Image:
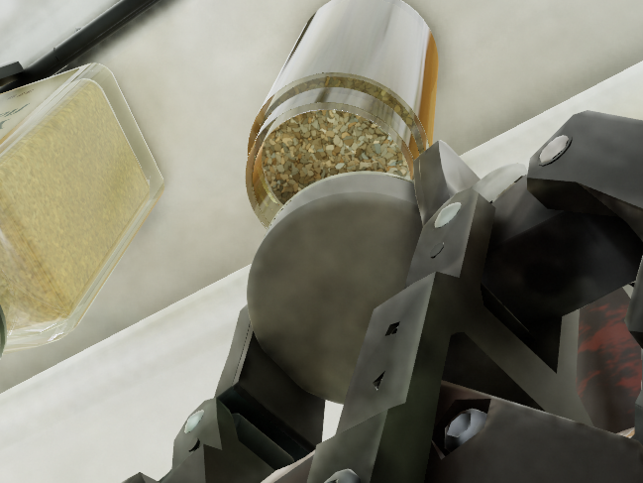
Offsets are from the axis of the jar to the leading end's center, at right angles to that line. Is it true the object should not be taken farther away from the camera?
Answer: Yes
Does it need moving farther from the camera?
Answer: No.
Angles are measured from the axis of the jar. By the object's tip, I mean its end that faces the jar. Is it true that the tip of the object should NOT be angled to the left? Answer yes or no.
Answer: no
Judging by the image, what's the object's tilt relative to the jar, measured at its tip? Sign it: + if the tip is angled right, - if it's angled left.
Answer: 2°
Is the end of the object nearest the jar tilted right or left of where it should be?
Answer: right
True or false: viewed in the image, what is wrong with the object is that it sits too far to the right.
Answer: True
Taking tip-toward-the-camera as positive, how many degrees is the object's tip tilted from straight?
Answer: -9 degrees
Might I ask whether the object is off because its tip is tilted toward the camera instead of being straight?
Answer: No
